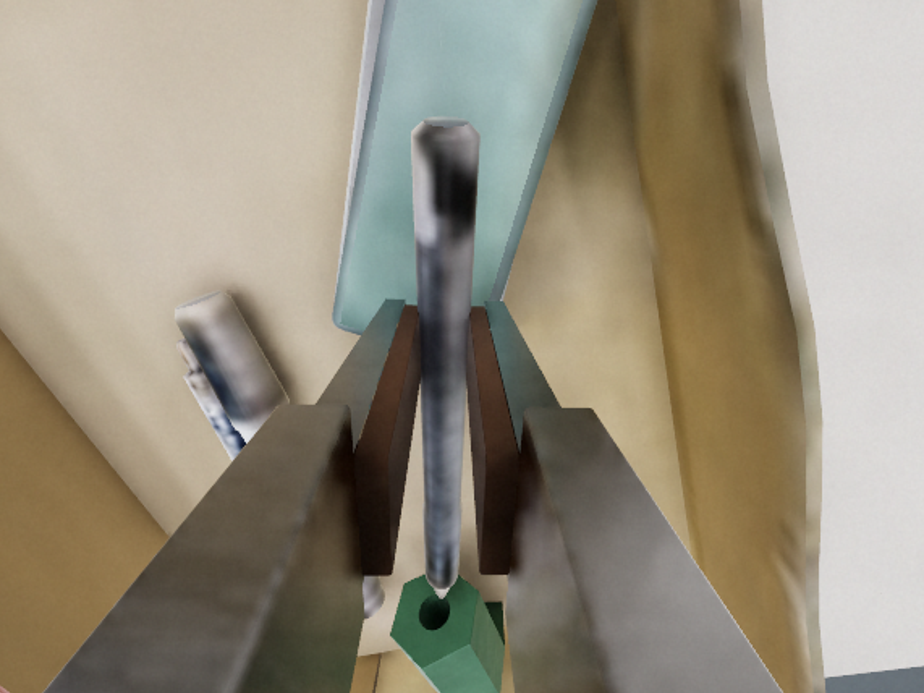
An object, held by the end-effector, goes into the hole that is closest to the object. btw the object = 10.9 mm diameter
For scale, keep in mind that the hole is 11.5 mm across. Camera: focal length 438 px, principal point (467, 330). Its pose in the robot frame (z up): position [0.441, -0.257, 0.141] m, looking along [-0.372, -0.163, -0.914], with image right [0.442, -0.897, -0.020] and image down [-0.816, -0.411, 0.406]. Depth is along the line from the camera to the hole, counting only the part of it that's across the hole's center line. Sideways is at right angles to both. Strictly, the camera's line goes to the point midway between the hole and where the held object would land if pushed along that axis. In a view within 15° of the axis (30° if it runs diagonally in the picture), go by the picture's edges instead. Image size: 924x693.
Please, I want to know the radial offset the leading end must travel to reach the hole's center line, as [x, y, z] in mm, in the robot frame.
[-2.4, 1.7, 3.9]
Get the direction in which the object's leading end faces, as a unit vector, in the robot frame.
[-0.89, -0.39, -0.24]
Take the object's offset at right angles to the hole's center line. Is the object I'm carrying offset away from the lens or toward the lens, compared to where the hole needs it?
It's offset away from the lens.
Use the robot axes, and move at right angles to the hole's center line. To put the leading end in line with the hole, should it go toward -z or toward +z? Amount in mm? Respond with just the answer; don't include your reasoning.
3.9 mm +z
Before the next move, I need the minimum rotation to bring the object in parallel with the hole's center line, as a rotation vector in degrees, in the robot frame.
[-4, 0, 15]
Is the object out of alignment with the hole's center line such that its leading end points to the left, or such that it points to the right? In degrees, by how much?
11° left
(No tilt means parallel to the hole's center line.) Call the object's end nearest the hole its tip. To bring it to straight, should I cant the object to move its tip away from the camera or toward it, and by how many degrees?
Tip toward the camera, 11°
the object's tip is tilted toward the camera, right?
no
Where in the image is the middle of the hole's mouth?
(434, 611)
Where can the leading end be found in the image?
(441, 597)
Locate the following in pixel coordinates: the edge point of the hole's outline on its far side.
(426, 598)
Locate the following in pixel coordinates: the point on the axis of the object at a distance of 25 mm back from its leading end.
(441, 565)
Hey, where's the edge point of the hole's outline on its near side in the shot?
(442, 626)
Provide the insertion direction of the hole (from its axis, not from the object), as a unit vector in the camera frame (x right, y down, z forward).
[0.23, 0.79, 0.56]
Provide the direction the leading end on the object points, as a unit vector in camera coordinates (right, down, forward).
[-0.04, 0.79, 0.61]
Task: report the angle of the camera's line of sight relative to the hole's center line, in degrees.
28
